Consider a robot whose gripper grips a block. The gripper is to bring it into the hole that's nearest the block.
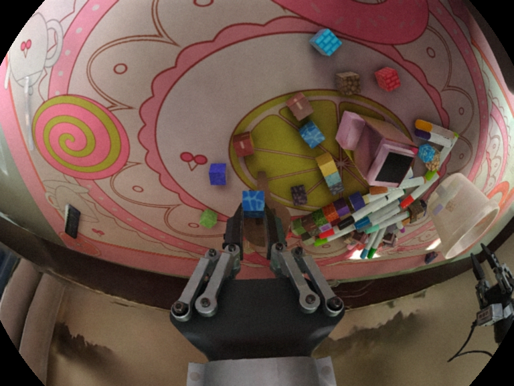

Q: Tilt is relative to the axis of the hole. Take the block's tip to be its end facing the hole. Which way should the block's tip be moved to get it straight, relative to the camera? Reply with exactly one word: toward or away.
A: toward

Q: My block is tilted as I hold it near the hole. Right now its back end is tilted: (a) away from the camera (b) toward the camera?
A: b

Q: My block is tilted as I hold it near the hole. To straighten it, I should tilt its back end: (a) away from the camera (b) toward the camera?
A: a

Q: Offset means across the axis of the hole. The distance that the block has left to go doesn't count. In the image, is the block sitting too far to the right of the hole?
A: No
